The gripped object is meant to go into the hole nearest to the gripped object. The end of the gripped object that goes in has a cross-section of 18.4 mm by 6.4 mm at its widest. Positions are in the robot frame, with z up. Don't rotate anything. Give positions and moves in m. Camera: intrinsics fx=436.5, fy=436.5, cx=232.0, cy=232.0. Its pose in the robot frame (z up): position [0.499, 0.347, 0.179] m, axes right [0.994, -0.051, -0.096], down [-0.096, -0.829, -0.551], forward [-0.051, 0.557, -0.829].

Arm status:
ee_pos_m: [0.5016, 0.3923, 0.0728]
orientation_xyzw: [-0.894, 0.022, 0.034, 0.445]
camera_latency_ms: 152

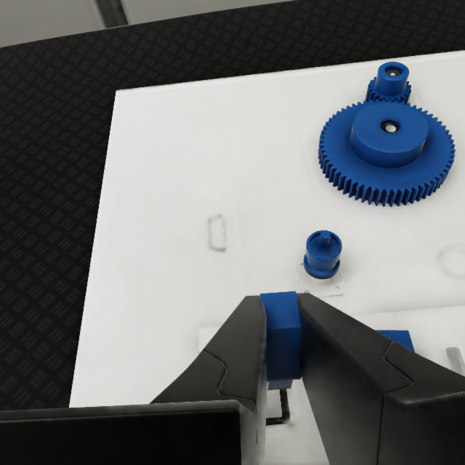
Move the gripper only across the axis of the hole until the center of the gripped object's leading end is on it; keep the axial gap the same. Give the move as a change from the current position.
[-0.0027, 0.0004, 0.0000]
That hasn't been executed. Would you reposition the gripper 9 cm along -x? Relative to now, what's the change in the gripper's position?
[-0.0900, 0.0000, 0.0000]
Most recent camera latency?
152 ms
